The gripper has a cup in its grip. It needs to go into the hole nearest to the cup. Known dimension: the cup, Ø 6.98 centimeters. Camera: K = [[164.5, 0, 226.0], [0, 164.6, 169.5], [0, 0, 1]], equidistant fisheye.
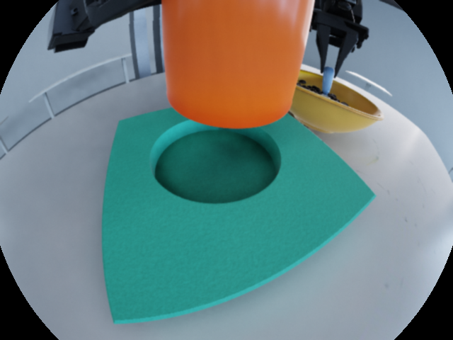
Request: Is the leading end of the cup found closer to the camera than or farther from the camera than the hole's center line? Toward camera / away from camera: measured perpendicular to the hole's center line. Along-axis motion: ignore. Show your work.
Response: Leading end at [230, 85], hole at [215, 146]
Gap along the axis ≈ 26.9 mm
Pushed straight in, it lands at [227, 125]
Its miss has a component of 21.1 px farther from the camera
Scale that way ≈ 0.94 px/mm
Offset = 21.1 / 0.94 = 22.4 mm
=> Farther
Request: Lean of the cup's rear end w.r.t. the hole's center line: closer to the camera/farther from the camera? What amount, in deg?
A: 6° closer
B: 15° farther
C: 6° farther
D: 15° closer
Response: D
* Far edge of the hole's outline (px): [218, 116]
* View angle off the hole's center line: 52°
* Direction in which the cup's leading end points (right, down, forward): [-0.05, 0.49, 0.87]
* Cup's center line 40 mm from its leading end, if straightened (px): [234, 15]
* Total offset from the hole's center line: 23.5 mm
